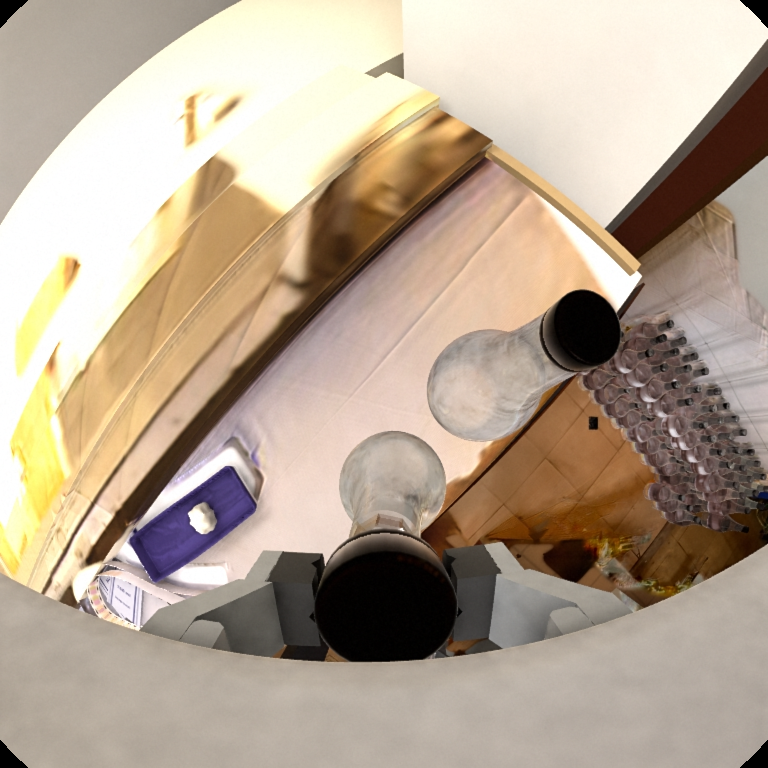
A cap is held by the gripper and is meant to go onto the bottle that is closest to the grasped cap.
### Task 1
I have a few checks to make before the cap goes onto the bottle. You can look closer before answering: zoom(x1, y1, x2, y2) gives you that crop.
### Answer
zoom(280, 470, 480, 670)
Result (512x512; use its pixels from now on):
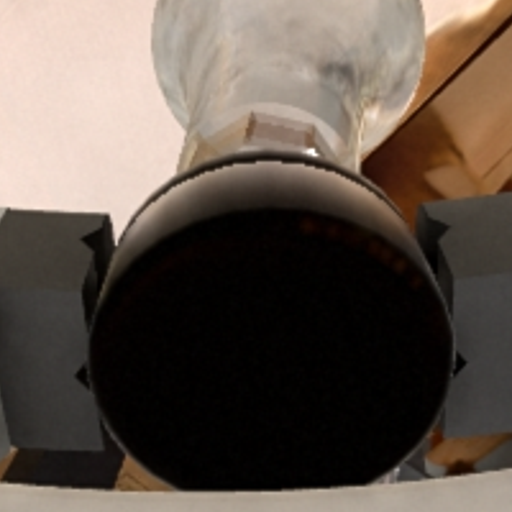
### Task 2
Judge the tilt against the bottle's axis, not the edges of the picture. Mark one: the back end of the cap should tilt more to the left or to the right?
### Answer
left
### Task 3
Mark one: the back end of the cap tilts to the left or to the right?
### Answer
right
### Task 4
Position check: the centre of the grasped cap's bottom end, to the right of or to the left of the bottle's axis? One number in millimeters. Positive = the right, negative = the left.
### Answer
1.9
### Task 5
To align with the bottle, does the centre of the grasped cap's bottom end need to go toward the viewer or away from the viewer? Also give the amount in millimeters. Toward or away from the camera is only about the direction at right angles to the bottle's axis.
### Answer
Away, 6.7 mm
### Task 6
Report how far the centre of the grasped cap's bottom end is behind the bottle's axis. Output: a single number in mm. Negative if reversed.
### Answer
-6.7
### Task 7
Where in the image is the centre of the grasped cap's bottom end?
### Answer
(267, 291)
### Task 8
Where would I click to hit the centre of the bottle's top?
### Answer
(261, 217)
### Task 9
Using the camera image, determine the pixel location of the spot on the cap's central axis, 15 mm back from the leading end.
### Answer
(271, 366)
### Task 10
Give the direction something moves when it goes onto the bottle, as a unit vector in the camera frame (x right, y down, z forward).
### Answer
[0.06, 0.12, 0.99]
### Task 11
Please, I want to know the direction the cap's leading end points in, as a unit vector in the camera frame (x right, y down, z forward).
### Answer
[-0.02, 0.11, 0.99]
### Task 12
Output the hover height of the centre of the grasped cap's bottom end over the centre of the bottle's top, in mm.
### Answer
38.2 mm
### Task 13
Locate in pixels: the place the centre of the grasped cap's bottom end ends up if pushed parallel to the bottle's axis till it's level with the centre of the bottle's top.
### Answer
(282, 175)
